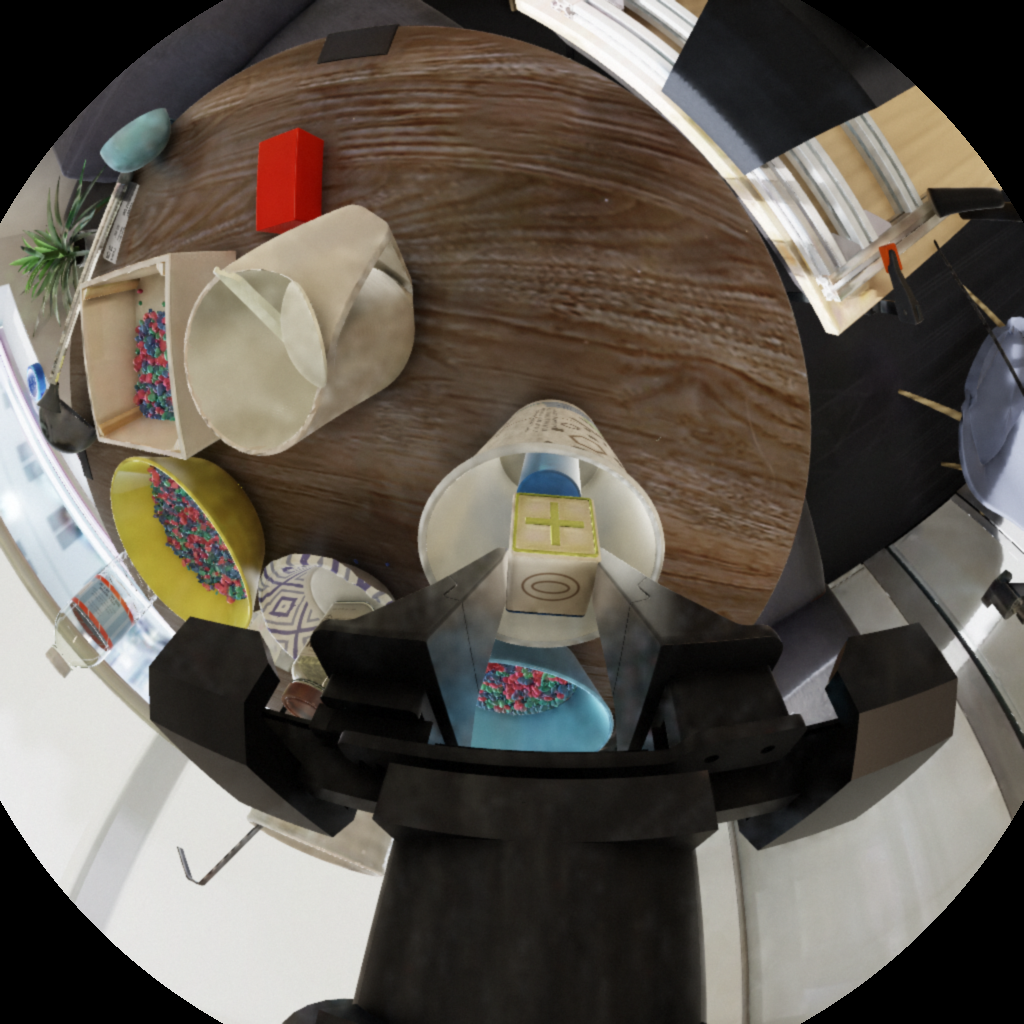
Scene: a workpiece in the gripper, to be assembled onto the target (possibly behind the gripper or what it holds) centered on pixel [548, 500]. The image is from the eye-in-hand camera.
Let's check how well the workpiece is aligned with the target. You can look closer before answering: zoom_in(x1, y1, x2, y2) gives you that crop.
zoom_in(450, 410, 670, 630)
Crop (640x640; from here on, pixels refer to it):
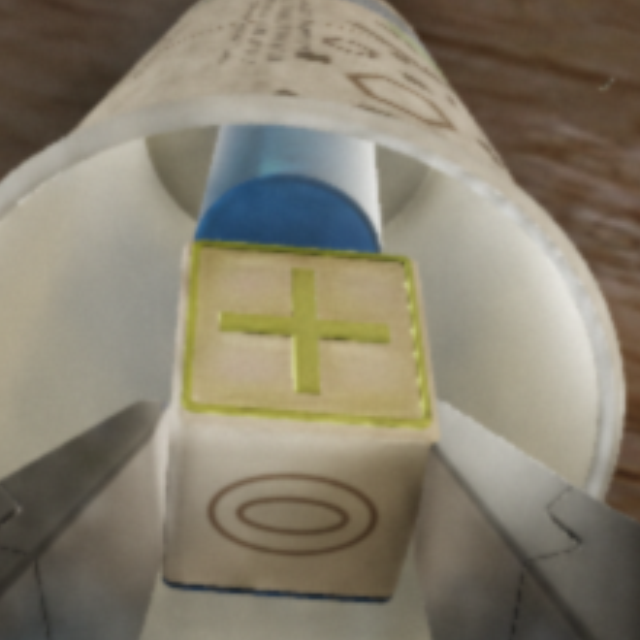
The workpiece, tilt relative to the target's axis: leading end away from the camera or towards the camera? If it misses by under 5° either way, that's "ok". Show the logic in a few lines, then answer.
Leading end at [290, 334]
20 mm back along its center line: [287, 446]
If it were straight, that would be at [283, 424]
The difference has a component of 22.5 px away from the camera
At about 6.83 px/mm, that's 22.5 / 6.83 = 3.3 mm
Its tail end leans asin(3.3 / 20) = 9° that way, so its leading end points towards the camera
Answer: Towards
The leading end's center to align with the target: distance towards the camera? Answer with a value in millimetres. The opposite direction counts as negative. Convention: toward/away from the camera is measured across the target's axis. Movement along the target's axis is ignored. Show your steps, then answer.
Leading end at [290, 334], target at [287, 264]
Gap along the axis ≈ 28.0 mm
Pushed straight on, it lands at [296, 237]
Its miss has a component of 26.8 px towards the camera
Scale that way ≈ 5.81 px/mm
Offset = 26.8 / 5.81 = 4.6 mm
Answer: -4.6
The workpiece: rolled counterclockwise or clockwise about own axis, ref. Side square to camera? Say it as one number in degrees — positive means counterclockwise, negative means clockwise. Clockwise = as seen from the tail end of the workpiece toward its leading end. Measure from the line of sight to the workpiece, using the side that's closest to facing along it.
-5
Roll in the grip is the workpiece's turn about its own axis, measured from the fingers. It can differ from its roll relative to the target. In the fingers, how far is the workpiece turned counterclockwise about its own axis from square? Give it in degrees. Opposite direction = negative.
-7
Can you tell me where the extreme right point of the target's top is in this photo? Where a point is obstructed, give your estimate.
[384, 271]
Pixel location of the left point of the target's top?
[190, 256]
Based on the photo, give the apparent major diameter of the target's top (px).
191 px
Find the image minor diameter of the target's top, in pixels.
167 px
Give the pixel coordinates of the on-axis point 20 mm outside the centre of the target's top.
[281, 332]
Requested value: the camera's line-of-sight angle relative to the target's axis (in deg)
28°
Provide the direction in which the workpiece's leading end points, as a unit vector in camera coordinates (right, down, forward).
[0.08, -0.63, 0.77]
